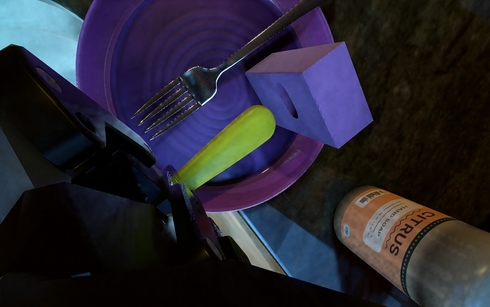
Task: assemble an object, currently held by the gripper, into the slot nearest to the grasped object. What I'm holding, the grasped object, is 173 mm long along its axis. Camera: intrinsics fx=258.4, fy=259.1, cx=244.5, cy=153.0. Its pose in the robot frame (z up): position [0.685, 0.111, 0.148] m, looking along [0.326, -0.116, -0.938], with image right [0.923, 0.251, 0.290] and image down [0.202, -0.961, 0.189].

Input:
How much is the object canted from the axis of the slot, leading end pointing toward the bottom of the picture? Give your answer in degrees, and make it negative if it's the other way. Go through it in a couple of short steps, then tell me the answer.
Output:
Leading end at (272, 113)
50 mm back along its center line: (205, 164)
If it were straight, that would be at (205, 164)
The difference has a component of 0.8 px toward the bottom of the picture
At about 1.73 px/mm, that's 0.8 / 1.73 = 0.5 mm
Its back end leans asin(0.5 / 50) = 1° that way, so its leading end points toward the top of the picture
=> -1
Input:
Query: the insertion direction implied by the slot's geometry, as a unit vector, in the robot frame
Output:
[0.65, 0.76, 0.00]
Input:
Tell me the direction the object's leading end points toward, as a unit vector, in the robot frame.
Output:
[0.64, 0.77, 0.00]
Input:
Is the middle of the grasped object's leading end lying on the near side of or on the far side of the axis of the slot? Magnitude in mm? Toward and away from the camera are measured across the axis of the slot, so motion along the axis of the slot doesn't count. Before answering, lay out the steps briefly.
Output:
Leading end at (272, 113), slot at (287, 100)
Gap along the axis ≈ 14.2 mm
Pushed straight in, it lands at (290, 99)
Its miss has a component of 3.2 px to the near side
Scale that way ≈ 0.61 px/mm
Offset = 3.2 / 0.61 = 5.2 mm
=> 5.2 mm to the near side
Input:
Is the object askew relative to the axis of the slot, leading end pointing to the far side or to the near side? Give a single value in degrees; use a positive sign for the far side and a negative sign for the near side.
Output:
0
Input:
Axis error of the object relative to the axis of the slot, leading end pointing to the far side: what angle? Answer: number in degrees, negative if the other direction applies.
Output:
0
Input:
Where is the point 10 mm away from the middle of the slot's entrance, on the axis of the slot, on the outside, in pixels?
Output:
(274, 110)
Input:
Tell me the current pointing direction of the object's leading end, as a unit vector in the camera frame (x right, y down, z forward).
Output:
[0.78, -0.61, 0.11]
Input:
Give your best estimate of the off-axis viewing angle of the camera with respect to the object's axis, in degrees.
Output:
73
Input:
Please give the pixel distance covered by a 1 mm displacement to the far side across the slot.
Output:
0.6
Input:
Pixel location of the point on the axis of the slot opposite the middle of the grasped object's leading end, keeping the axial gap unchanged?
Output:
(269, 114)
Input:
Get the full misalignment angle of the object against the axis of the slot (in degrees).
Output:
1
